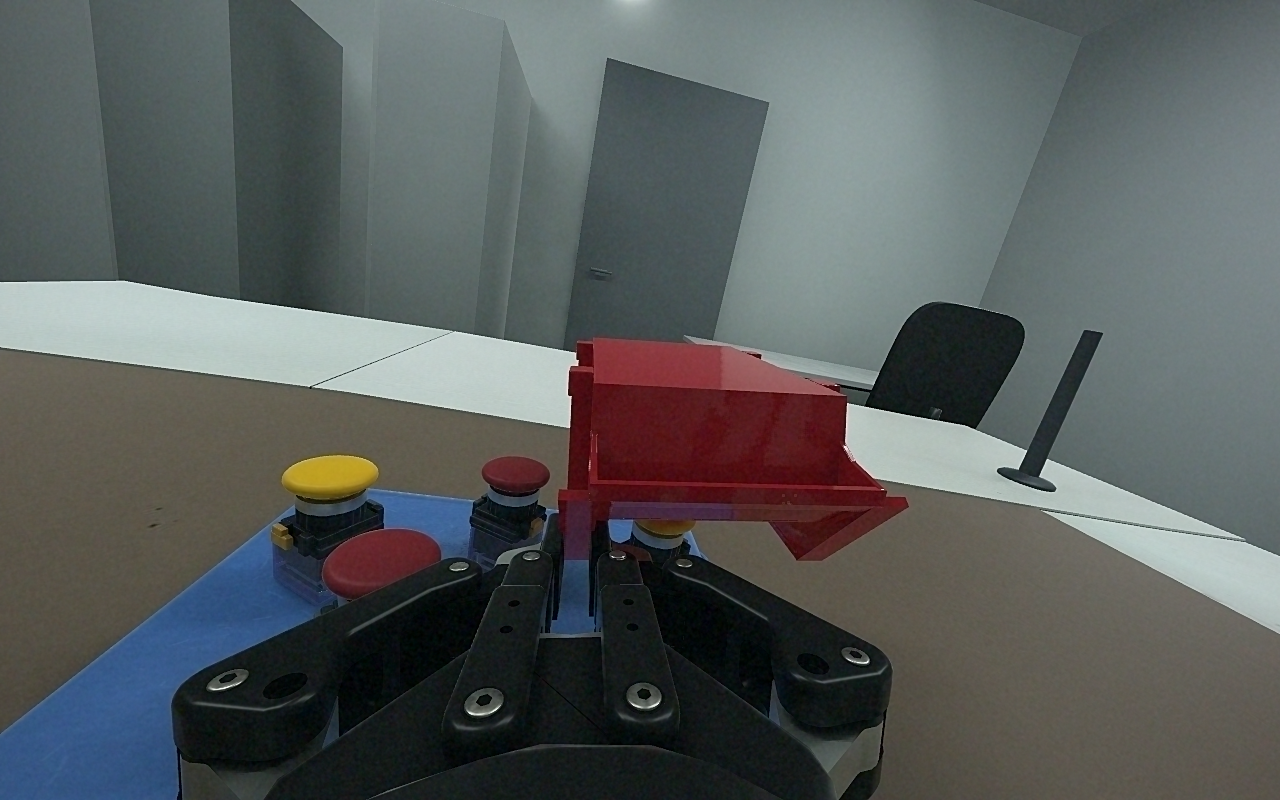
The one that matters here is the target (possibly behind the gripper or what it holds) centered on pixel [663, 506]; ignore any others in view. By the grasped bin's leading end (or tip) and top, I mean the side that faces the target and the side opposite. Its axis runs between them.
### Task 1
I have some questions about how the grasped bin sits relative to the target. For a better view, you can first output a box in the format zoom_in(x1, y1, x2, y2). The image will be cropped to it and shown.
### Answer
zoom_in(460, 220, 880, 640)
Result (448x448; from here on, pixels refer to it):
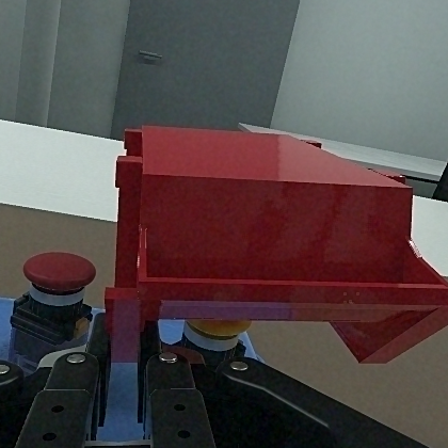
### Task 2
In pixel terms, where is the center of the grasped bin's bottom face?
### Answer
(222, 284)
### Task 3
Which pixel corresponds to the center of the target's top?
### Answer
(217, 305)
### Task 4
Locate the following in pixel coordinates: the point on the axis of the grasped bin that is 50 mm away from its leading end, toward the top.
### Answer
(231, 194)
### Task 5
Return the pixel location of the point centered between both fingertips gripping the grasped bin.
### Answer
(125, 339)
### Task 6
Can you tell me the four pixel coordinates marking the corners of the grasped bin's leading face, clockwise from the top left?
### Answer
(122, 235), (283, 241), (387, 365), (108, 364)
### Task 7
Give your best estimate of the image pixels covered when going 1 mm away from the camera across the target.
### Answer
0.9
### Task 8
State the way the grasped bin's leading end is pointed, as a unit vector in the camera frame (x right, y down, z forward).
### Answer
[-0.08, 0.97, 0.24]
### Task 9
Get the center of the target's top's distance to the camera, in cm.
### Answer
25.7 cm
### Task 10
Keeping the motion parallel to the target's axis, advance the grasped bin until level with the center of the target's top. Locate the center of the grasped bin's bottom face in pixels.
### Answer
(218, 303)
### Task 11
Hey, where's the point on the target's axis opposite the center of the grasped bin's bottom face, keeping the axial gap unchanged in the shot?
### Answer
(221, 285)
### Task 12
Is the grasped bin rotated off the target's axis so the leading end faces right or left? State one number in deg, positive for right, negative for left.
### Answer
6.8
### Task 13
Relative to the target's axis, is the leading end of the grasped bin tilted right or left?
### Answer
right
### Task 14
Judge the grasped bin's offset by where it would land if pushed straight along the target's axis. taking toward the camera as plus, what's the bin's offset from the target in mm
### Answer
-2.2 mm
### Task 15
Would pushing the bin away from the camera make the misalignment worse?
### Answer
Yes
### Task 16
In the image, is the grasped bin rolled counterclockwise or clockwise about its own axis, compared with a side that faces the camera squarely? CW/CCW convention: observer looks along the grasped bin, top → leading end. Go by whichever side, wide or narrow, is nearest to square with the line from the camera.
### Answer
counterclockwise
